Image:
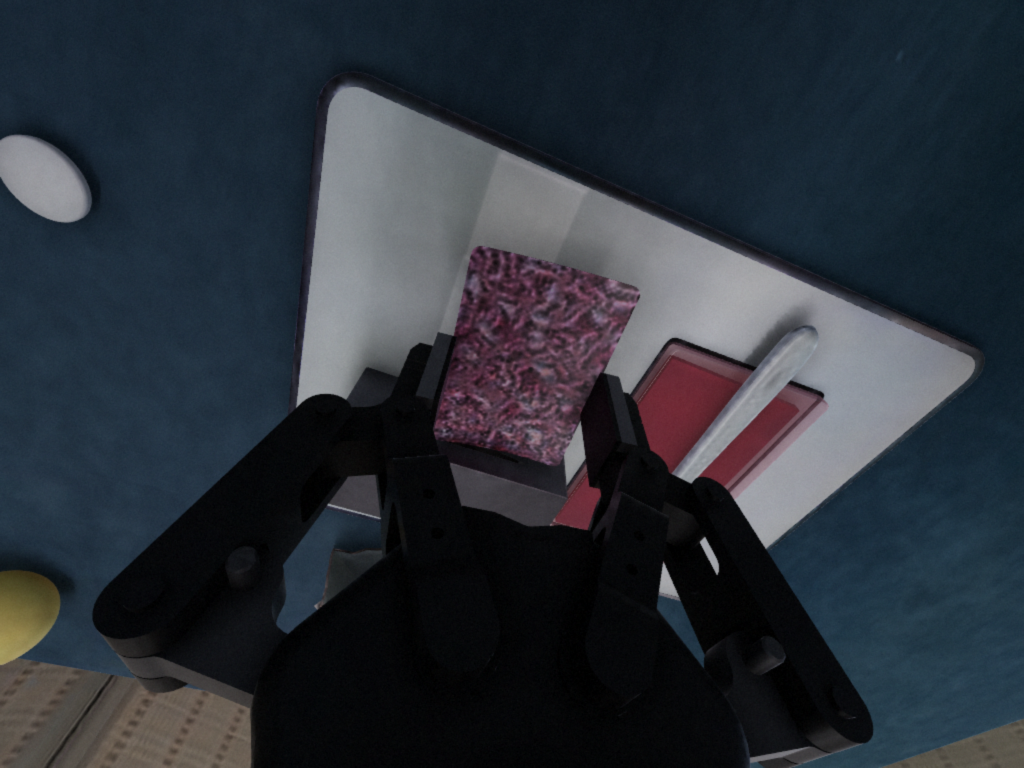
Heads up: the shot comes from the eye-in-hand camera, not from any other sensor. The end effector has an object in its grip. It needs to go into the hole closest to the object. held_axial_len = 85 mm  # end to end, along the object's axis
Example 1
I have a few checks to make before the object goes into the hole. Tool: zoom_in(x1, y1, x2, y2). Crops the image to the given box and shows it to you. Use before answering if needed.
zoom_in(320, 200, 670, 550)
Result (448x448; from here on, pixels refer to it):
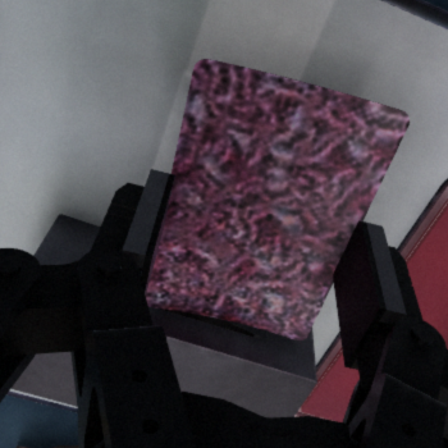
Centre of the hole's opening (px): (174, 308)
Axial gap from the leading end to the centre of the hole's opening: 3.3 mm
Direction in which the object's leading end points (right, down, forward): [-0.26, 0.77, 0.58]
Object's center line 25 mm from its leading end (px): (244, 267)
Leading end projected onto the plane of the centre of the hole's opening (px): (222, 329)
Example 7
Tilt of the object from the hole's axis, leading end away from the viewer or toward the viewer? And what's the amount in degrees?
3.4° away
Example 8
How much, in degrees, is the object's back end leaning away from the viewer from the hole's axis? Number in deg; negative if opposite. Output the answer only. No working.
-3.4
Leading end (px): (225, 322)
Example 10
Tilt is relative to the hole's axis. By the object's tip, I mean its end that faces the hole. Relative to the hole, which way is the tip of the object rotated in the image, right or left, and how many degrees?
Right, 5.4 degrees
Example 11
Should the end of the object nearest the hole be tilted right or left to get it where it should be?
left
